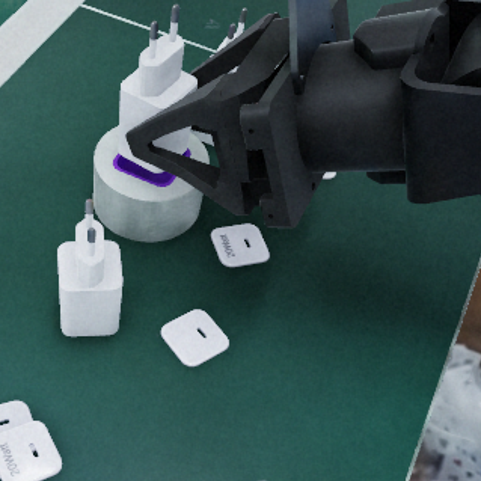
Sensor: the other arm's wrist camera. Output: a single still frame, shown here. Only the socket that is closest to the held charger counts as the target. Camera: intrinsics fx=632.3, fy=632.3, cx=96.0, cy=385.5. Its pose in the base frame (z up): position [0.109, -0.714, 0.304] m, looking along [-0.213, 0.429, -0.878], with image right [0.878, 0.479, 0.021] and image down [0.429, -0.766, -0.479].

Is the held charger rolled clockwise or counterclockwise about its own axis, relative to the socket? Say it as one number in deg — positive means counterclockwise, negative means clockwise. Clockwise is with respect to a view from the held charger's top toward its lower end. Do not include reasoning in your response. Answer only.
-9.8

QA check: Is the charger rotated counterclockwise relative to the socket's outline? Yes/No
No

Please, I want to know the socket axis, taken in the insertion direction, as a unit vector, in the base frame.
[0.00, 0.00, -1.00]

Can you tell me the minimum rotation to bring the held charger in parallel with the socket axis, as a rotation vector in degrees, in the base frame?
[0, 2, 0]

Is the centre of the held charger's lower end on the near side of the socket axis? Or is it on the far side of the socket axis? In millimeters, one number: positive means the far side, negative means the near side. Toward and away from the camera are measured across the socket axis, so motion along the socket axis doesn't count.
-0.4

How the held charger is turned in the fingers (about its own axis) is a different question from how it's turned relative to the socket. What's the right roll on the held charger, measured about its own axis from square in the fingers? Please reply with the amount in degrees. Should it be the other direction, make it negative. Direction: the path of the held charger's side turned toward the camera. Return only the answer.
-9.1

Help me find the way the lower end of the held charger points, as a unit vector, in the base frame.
[0.03, -0.01, -1.00]

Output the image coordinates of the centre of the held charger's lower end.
[153, 149]

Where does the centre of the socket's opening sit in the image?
[151, 158]

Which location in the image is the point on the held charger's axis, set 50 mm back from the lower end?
[160, 71]

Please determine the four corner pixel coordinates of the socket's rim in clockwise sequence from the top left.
[139, 131], [190, 150], [165, 186], [112, 165]

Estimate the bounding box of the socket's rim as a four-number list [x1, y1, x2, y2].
[112, 131, 190, 186]

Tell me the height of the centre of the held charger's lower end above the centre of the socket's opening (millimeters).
6.8 mm

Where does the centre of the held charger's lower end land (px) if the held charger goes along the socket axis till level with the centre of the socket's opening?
[151, 158]
